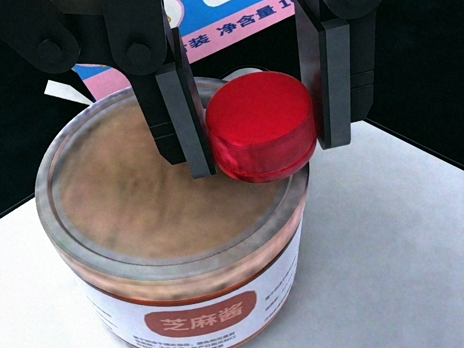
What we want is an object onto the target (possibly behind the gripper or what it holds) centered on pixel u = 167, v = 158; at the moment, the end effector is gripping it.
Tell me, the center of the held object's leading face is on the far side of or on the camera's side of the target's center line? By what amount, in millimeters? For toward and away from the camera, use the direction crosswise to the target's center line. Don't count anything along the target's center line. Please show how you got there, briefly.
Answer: Bottom at (263,142), target at (167,158)
Gap along the axis ≈ 6.6 mm
Pushed straight on, it lands at (263,157)
Its miss has a component of 8.8 px towards the camera
Scale that way ≈ 2.34 px/mm
Offset = 8.8 / 2.34 = 3.8 mm
=> camera's side, 3.8 mm
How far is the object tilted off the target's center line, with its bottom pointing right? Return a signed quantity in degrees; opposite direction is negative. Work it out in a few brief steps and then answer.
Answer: Bottom at (263,142)
10 mm back along its center line: (258,117)
If it were straight, that would be at (263,116)
The difference has a component of 5.2 px left
At about 3.66 px/mm, that's 5.2 / 3.66 = 1.4 mm
Its back end leans asin(1.4 / 10) = 8° that way, so its bottom points right
=> 8
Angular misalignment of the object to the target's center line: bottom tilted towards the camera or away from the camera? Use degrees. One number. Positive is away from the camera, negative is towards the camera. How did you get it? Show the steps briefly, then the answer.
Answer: If it were straight, the object would be seen about 45° from end-on
It's seen about 44° from end-on
Its back end leans 45 - 44 = 1° towards the camera, so its bottom points away from the camera
=> 1
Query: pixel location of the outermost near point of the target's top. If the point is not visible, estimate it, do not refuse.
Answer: (167,283)
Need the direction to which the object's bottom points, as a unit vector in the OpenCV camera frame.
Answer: [0.28, 0.67, 0.69]
